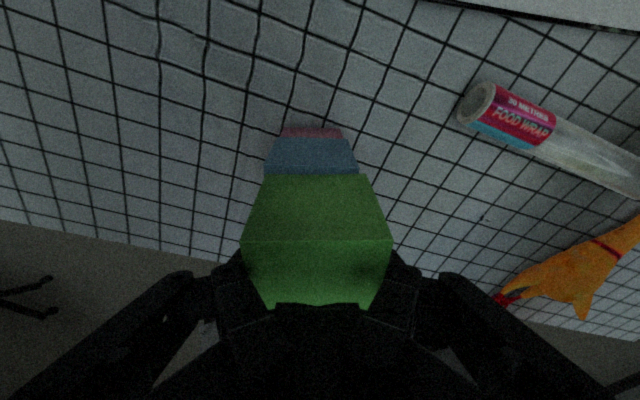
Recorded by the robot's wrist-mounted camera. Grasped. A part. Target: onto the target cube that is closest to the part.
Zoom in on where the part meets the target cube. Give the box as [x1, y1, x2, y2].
[230, 120, 450, 340]
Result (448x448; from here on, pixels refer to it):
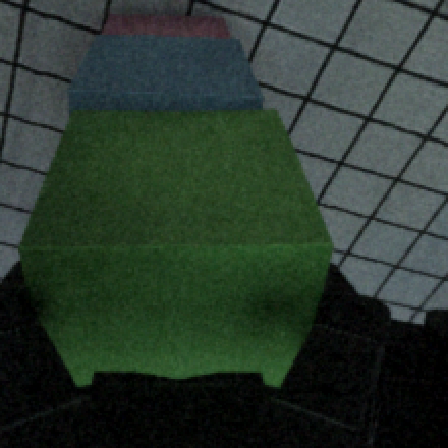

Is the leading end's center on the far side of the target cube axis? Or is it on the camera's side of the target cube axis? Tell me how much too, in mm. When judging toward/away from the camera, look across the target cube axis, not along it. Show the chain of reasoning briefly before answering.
Leading end at (175, 188), target cube at (163, 178)
Gap along the axis ≈ 2.1 mm
Pushed straight on, it lands at (175, 185)
Its miss has a component of 6.8 px away from the camera
Scale that way ≈ 2.11 px/mm
Offset = 6.8 / 2.11 = 3.2 mm
Answer: far side, 3.2 mm

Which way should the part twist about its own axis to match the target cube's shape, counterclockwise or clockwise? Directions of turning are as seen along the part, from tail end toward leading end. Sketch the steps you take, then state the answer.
Across its leading end, its midline runs from (82, 189) to (267, 187)
Matched to the target cube, that would run from (82, 186) to (266, 190)
So it's rolled about 2° counterclockwise
Answer: clockwise

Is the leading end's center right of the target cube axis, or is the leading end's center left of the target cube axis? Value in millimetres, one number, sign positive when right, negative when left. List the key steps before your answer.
Leading end at (175, 188), target cube at (163, 178)
Gap along the axis ≈ 2.1 mm
Pushed straight on, it lands at (175, 185)
Its miss has a component of 12.2 px right
Scale that way ≈ 2.53 px/mm
Offset = 12.2 / 2.53 = 4.8 mm
Answer: 4.8

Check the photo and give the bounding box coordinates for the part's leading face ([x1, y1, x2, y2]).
[71, 107, 277, 255]

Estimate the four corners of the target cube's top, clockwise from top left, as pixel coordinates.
(63, 89), (265, 96), (243, 249), (79, 246)

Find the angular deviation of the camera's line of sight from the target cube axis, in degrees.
33°

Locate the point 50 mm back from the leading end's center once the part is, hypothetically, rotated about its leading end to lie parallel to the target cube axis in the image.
(176, 282)
